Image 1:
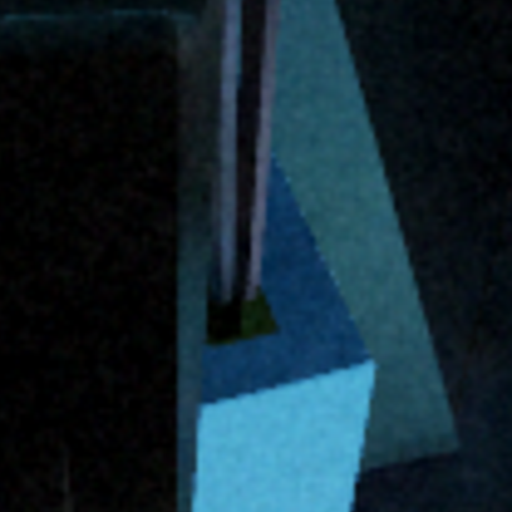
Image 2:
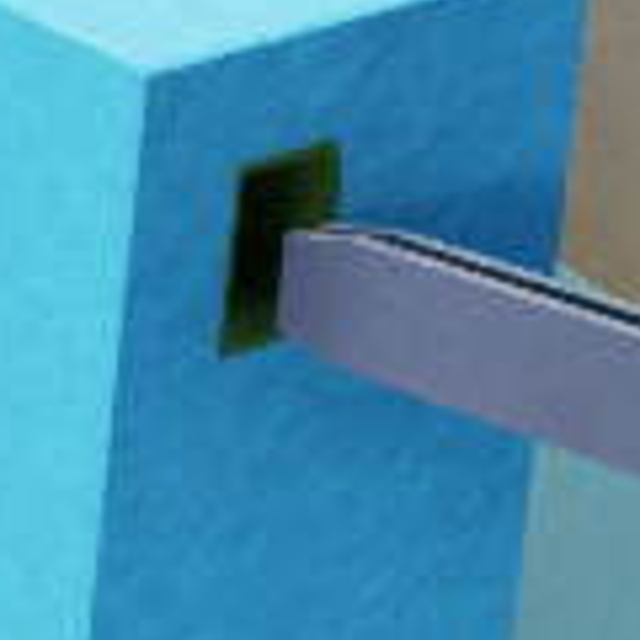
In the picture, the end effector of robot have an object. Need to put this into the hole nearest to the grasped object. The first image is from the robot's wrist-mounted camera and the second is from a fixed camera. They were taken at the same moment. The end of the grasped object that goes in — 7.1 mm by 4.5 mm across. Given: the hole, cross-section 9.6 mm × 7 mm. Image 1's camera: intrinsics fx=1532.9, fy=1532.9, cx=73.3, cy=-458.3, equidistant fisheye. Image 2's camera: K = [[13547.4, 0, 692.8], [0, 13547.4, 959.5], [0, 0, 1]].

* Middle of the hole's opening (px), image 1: (226, 301)
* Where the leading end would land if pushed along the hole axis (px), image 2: (273, 259)
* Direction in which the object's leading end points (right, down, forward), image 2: [-0.74, -0.29, 0.60]
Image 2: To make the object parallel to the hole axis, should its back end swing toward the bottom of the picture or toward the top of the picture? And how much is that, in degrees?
Down, 4.7°
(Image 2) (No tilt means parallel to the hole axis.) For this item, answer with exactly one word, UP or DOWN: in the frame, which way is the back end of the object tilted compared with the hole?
UP
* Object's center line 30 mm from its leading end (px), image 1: (239, 100)
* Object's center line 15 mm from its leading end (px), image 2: (519, 351)
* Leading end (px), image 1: (230, 281)
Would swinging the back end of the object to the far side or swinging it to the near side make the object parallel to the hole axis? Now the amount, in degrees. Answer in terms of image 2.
Far side, 1.3°
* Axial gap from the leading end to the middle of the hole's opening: 2.5 mm
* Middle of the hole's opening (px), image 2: (281, 247)
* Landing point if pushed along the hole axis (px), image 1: (229, 296)
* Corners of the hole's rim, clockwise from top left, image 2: (243, 175), (338, 148), (319, 317), (224, 346)
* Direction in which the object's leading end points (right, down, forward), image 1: [0.04, 0.87, 0.49]
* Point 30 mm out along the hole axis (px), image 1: (233, 104)
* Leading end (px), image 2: (307, 275)
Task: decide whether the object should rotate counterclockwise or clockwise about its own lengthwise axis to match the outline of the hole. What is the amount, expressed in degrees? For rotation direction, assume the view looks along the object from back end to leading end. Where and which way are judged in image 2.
Counterclockwise, 4.3°
